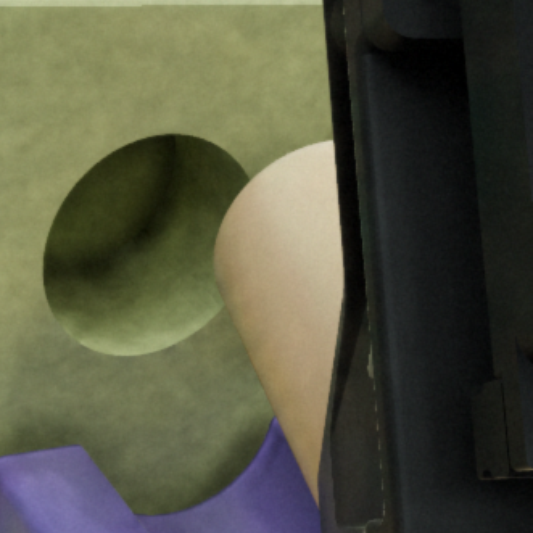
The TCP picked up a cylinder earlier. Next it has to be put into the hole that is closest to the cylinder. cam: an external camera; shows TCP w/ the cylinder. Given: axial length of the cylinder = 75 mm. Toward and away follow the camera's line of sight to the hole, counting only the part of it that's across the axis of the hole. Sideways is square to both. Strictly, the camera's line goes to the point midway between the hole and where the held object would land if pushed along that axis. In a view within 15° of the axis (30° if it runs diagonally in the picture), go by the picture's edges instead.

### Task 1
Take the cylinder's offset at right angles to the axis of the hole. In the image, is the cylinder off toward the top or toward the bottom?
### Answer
Top
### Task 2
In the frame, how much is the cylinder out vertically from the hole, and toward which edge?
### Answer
21.2 mm, toward the top edge
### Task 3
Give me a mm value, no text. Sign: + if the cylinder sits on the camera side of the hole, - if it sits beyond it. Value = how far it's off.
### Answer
-13.6
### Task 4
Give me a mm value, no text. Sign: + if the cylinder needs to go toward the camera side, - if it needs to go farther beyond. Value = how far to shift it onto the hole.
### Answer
13.6
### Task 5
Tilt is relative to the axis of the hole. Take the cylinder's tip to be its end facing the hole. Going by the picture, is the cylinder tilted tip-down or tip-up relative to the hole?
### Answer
tip-up
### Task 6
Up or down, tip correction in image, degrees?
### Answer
Down 12°
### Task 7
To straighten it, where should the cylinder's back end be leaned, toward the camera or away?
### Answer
It should be leaned away from the camera.
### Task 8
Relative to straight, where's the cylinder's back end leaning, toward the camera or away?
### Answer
It's leaning toward the camera.
